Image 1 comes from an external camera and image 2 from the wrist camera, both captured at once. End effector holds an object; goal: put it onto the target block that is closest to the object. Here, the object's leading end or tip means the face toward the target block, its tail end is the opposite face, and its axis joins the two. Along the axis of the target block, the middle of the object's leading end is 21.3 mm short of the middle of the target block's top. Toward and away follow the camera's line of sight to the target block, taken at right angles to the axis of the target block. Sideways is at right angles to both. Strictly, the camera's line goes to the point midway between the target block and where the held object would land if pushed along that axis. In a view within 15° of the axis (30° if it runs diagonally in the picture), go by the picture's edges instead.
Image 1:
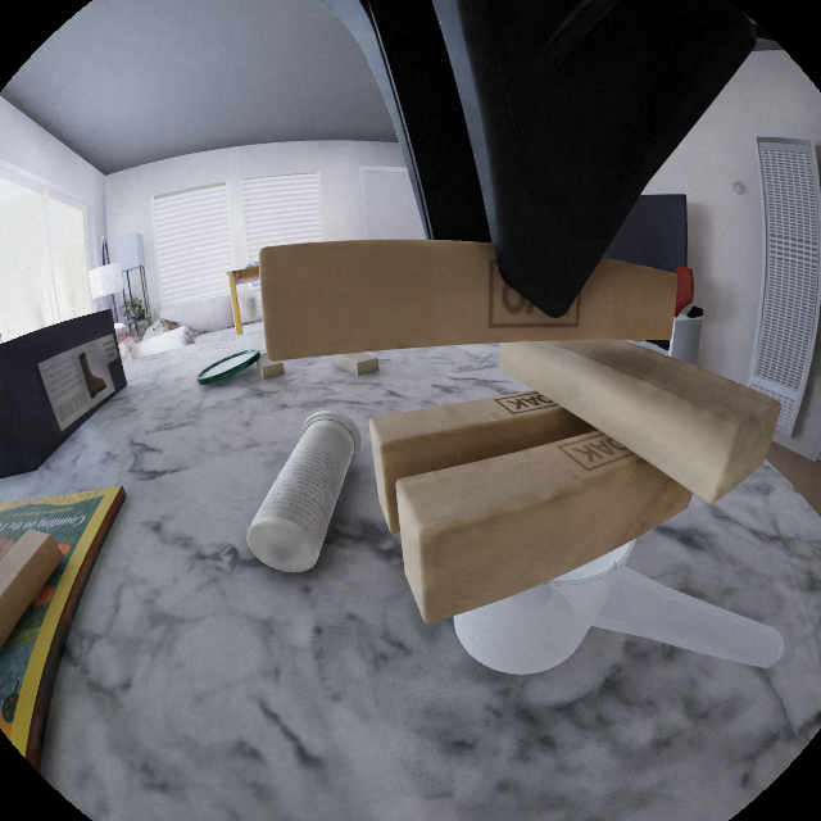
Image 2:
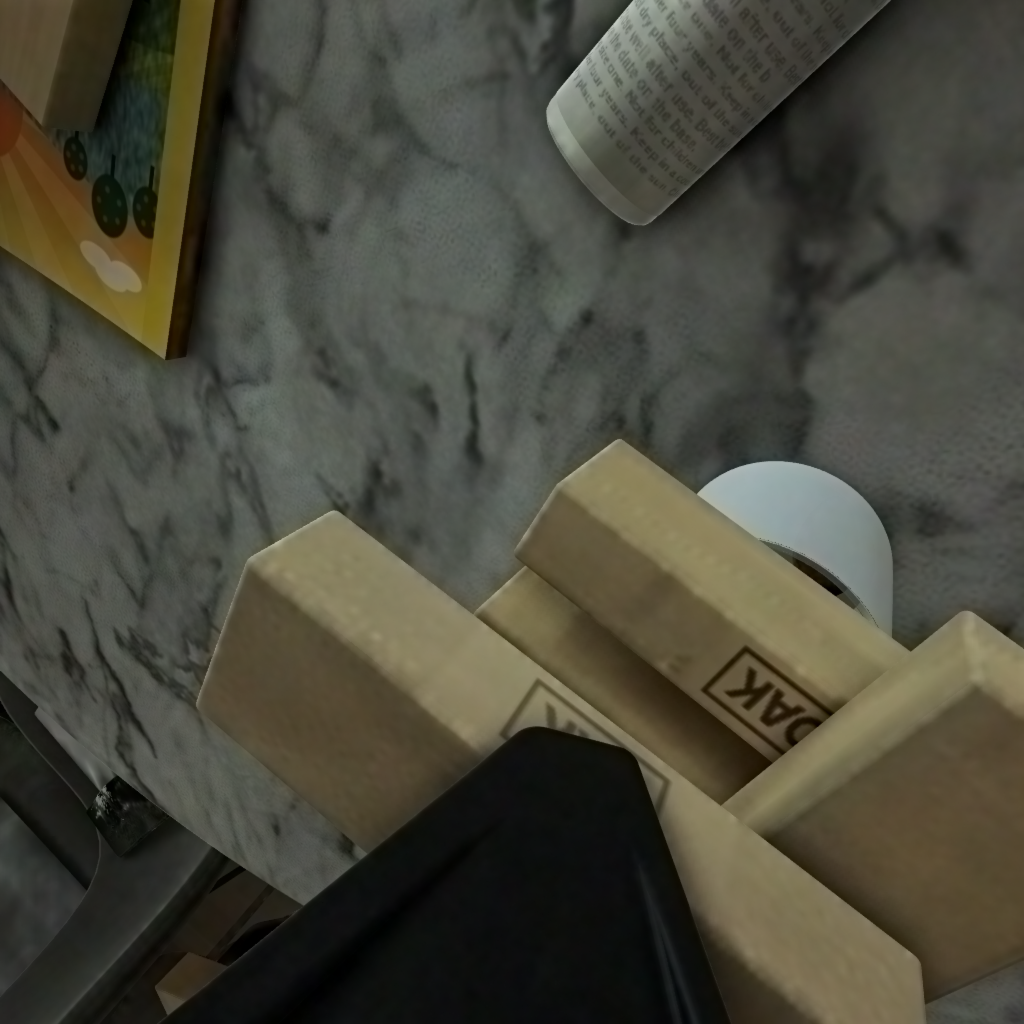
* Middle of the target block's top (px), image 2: [663, 622]
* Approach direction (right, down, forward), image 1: [0.06, 0.92, 0.40]
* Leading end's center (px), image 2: [553, 777]
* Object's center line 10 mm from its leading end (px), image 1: [497, 273]
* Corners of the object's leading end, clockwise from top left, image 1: [280, 333], [595, 320], [672, 341], [266, 364]
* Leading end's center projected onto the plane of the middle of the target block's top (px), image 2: [615, 678]
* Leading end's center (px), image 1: [495, 329]
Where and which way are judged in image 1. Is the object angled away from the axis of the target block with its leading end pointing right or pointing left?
Left
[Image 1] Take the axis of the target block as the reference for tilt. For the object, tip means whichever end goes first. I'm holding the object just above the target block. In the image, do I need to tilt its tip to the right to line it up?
Yes
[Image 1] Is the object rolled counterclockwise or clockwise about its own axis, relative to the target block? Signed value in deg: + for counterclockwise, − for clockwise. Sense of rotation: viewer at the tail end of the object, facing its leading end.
0
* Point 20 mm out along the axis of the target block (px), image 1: [467, 325]
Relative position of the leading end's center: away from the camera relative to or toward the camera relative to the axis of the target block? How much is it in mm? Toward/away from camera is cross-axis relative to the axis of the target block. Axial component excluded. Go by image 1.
Toward, 10.8 mm
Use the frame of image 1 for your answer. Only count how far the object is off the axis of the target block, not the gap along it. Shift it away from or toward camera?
Away
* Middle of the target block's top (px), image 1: [467, 412]
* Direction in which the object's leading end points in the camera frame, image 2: [0.41, -0.35, 0.84]
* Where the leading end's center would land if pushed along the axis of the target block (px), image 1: [493, 435]
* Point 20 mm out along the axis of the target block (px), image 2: [611, 709]
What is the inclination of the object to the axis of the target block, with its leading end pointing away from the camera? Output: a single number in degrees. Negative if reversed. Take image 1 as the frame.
-2
